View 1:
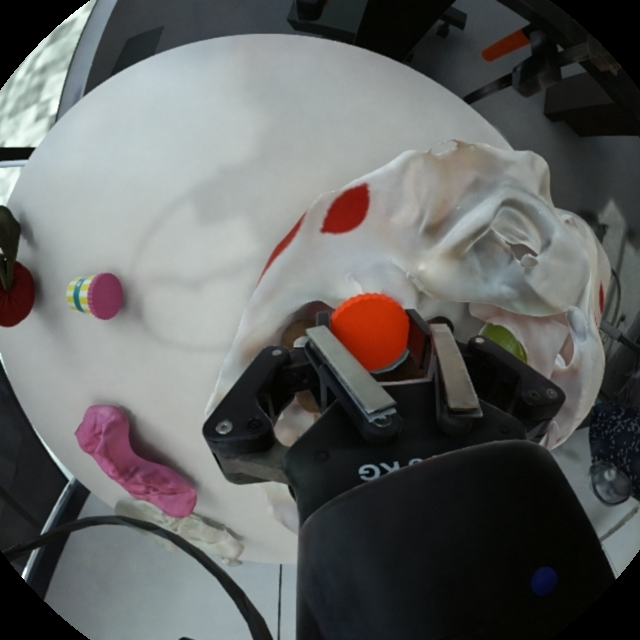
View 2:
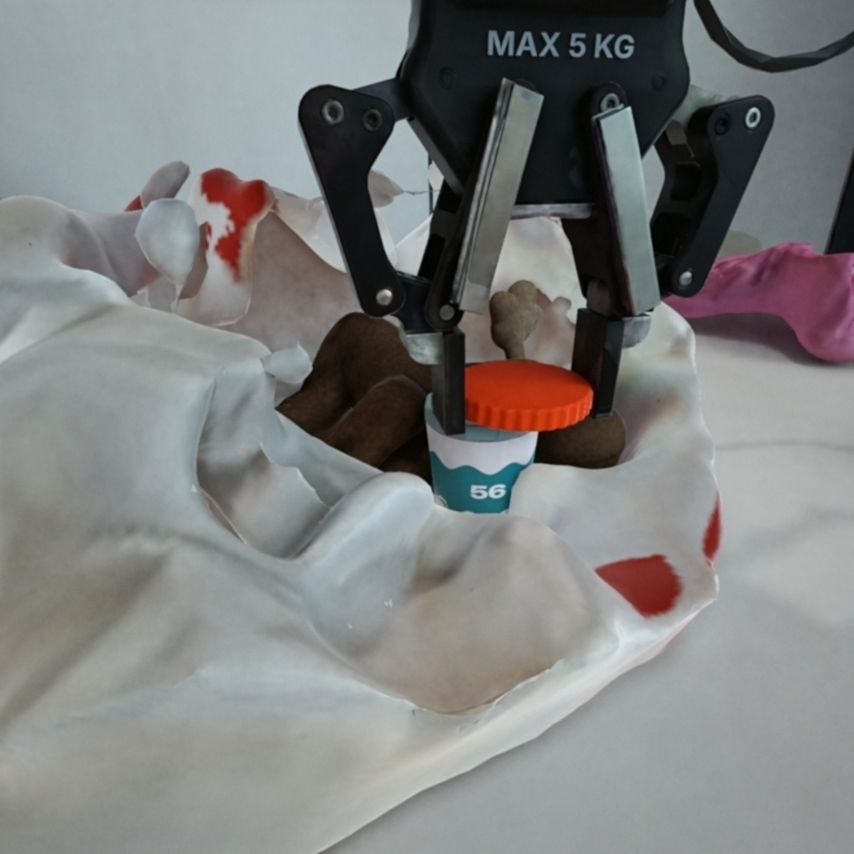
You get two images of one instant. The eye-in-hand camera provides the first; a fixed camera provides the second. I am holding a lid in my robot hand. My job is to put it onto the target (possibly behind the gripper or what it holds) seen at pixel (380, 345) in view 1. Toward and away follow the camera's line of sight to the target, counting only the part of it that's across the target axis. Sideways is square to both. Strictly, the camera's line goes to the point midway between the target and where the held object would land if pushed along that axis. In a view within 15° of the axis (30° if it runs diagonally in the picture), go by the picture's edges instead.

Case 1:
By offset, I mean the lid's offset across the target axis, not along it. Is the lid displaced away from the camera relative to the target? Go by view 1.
No
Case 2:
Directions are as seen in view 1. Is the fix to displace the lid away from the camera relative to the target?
Yes
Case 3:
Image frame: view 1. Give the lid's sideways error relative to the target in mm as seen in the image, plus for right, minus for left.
-3.4 mm
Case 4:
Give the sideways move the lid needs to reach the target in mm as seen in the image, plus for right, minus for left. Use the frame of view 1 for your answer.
+3.4 mm
